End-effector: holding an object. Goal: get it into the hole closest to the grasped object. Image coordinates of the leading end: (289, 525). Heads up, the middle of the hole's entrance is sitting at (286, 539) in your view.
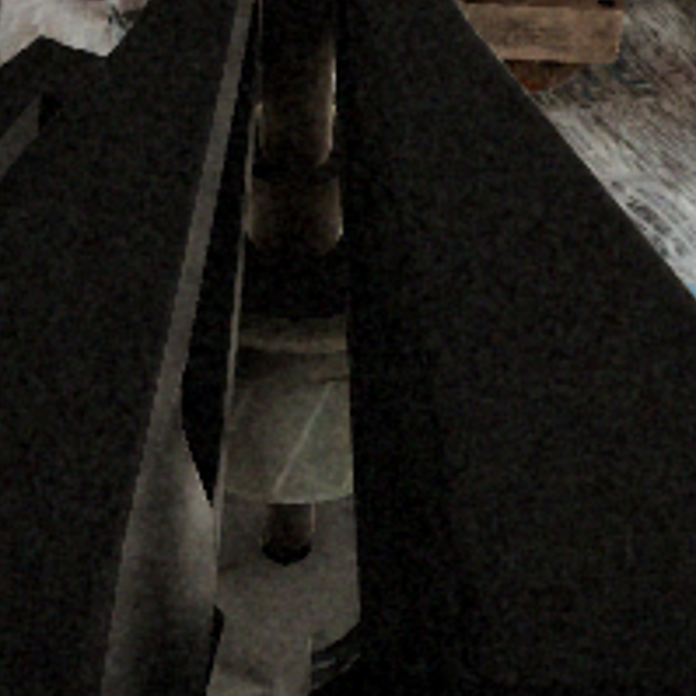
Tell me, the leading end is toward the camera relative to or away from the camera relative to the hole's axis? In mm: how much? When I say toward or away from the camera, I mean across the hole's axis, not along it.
Toward, 0.6 mm

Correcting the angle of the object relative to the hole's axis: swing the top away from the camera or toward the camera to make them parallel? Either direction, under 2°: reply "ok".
Away

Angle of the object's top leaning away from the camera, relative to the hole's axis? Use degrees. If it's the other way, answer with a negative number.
-3.9

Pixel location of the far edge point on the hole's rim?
(287, 515)

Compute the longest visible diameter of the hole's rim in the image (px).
51 px

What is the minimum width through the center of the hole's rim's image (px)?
48 px

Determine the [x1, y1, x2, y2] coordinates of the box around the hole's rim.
[261, 516, 311, 564]

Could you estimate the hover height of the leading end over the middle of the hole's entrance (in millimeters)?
4.5 mm

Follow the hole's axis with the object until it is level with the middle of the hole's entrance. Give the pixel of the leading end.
(288, 543)

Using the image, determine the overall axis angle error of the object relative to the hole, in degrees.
3.9°
